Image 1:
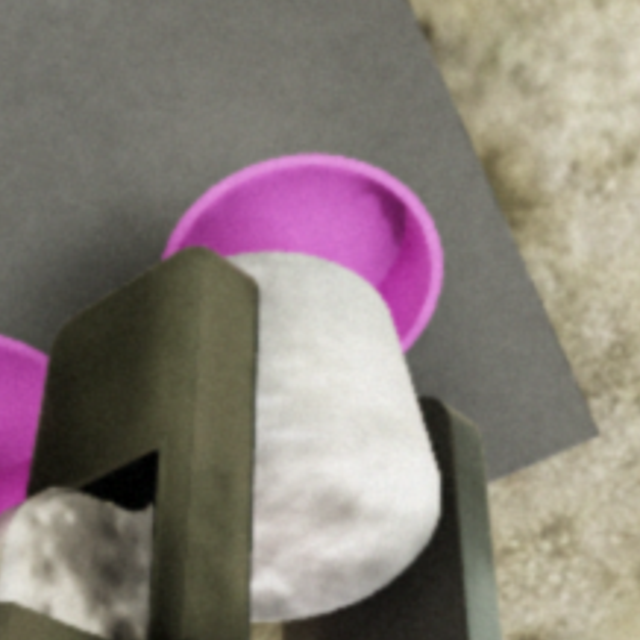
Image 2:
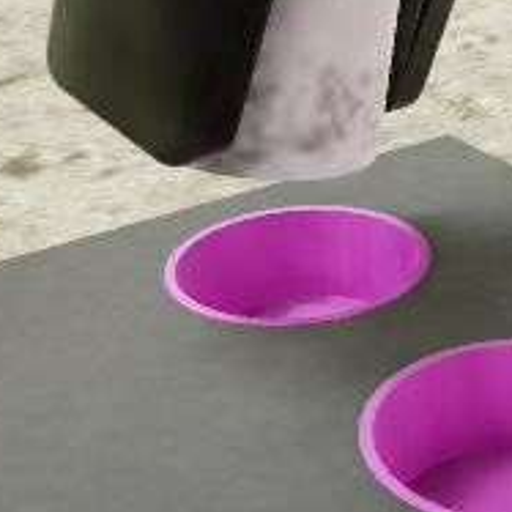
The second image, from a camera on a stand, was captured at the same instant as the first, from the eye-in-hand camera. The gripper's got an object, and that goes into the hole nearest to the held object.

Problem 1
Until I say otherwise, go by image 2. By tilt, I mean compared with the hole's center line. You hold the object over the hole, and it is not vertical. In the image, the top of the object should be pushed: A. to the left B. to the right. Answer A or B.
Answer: A
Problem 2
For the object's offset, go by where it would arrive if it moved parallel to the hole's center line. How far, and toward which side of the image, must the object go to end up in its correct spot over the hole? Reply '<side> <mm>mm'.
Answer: right 3.9mm
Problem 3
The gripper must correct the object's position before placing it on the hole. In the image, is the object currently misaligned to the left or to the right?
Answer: To the left
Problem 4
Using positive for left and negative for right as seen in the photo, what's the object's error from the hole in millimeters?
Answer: +3.9 mm
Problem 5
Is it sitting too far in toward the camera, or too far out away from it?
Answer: Too far in toward the camera
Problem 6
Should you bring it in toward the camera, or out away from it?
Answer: Out away from it
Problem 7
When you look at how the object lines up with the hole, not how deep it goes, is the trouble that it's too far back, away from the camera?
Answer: No
